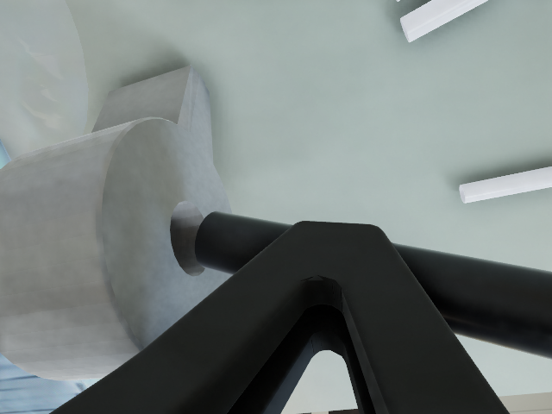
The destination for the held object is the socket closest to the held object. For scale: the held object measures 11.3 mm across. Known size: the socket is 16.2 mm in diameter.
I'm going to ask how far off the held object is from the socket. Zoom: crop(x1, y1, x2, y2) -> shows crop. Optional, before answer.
crop(90, 160, 290, 360)
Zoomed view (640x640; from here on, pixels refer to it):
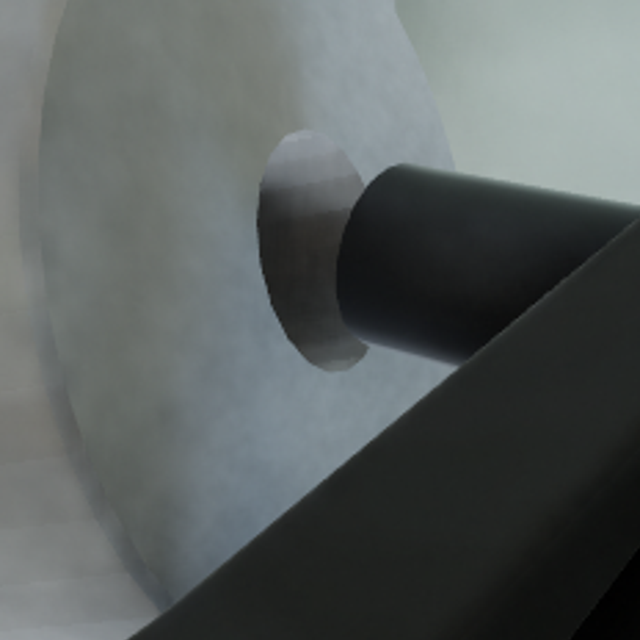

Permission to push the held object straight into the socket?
No. Swing the held object's tail end 19° up in the image and 10° away from the camera, pivoting on its leading end. Shift the held object 4 mm away from the camera. Then guide it straight in.
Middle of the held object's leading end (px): (394, 253)
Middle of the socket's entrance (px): (326, 249)
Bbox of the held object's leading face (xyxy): [336, 164, 443, 344]
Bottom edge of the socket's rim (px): (346, 371)
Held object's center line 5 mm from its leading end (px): (463, 269)
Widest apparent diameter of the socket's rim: 244 px
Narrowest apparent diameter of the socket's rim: 122 px
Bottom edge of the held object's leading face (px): (384, 344)
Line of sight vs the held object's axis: 57°
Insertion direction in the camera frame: [-0.95, 0.18, 0.25]
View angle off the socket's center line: 61°
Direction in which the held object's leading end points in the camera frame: [-0.90, -0.15, 0.41]
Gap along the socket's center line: 7 mm
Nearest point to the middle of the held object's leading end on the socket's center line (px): (419, 232)
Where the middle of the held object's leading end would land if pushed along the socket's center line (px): (296, 271)
